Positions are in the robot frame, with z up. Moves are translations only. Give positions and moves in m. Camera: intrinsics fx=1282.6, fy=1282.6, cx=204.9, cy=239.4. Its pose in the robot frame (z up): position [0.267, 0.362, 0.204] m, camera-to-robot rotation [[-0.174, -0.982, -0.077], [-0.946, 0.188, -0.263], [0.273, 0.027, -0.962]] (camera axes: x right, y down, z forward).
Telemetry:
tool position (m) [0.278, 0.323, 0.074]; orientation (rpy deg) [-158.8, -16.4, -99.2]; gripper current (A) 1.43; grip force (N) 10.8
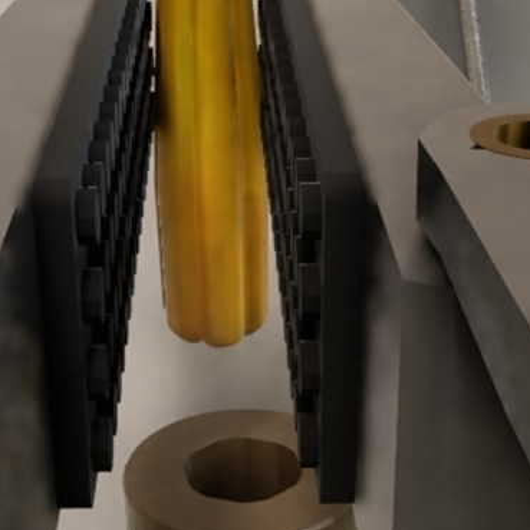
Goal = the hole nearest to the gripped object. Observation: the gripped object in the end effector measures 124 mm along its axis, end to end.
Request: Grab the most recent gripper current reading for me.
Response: 1.43 A
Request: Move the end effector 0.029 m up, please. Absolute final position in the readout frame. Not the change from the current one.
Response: [0.278, 0.323, 0.103]
